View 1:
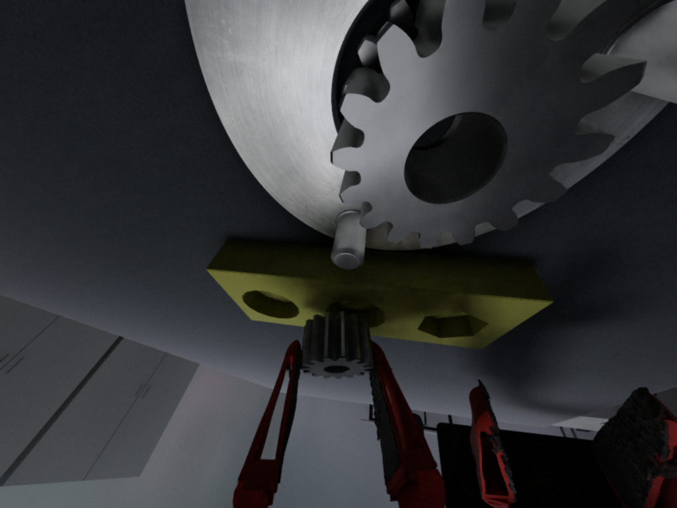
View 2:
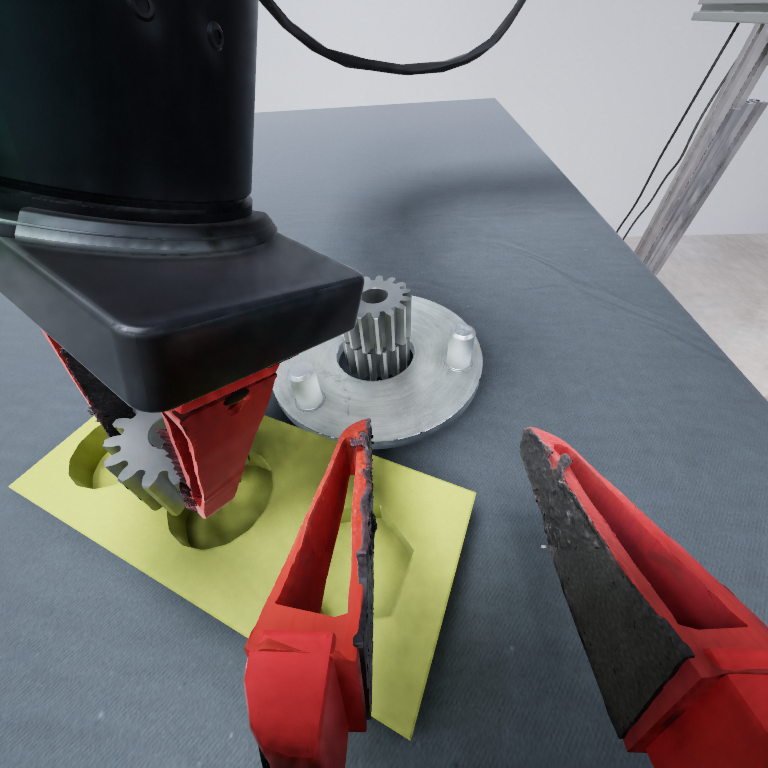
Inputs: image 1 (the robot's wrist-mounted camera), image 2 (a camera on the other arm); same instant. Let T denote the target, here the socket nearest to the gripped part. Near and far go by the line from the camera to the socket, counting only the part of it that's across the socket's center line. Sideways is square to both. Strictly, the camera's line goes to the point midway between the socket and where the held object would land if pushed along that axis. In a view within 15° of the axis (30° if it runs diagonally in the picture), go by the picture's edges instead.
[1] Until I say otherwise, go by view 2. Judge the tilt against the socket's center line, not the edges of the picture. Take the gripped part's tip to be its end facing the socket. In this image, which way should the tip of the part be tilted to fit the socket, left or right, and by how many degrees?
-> Right, 5 degrees
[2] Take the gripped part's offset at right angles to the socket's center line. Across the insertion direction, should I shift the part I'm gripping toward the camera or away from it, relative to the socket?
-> I should shift it toward the camera.
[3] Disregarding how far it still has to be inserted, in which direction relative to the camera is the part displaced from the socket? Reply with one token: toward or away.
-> away
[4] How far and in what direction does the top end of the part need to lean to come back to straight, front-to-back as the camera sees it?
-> 8° away from the camera
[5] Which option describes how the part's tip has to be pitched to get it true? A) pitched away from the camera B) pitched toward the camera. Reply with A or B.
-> B
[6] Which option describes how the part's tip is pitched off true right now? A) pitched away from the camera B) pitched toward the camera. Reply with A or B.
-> A
